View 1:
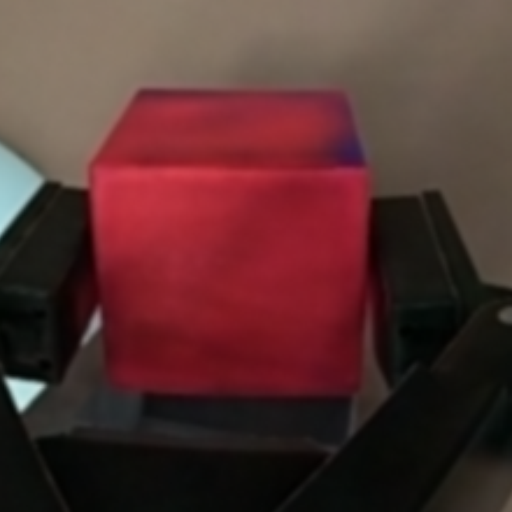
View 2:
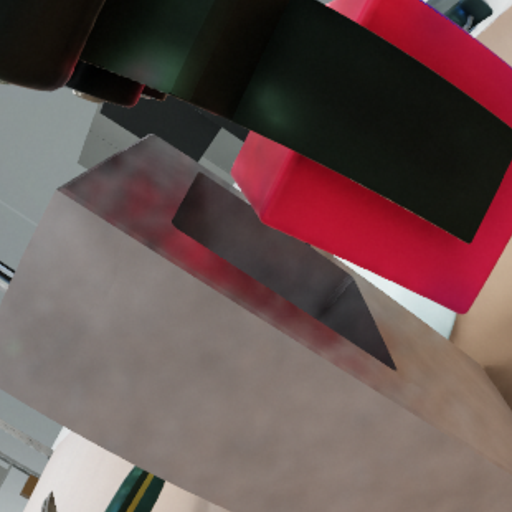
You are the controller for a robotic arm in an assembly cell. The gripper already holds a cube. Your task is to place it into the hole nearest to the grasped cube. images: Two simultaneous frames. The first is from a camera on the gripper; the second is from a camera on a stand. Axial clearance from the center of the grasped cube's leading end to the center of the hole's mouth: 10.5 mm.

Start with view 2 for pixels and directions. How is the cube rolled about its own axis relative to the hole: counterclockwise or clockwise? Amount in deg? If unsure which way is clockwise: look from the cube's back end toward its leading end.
7° counterclockwise

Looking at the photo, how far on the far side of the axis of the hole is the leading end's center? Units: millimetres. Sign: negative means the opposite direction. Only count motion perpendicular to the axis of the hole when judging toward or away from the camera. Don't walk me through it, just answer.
2.5

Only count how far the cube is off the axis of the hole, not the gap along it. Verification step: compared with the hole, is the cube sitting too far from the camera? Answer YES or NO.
YES

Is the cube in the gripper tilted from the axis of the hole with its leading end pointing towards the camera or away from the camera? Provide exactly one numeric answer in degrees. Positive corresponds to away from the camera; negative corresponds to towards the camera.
-2

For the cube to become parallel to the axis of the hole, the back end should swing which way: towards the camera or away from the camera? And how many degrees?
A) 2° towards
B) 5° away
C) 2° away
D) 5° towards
A
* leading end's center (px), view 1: (239, 331)
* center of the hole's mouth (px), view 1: (232, 386)
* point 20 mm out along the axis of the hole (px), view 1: (240, 304)
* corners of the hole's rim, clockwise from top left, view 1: (147, 321), (360, 351), (351, 467), (70, 419)
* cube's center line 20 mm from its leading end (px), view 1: (237, 253)
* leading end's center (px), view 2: (336, 238)
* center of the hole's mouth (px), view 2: (285, 256)
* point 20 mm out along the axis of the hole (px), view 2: (338, 188)
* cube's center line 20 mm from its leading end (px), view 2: (377, 162)
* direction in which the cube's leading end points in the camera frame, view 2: [-0.43, 0.85, 0.31]
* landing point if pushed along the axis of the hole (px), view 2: (309, 272)
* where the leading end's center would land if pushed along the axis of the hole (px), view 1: (236, 372)
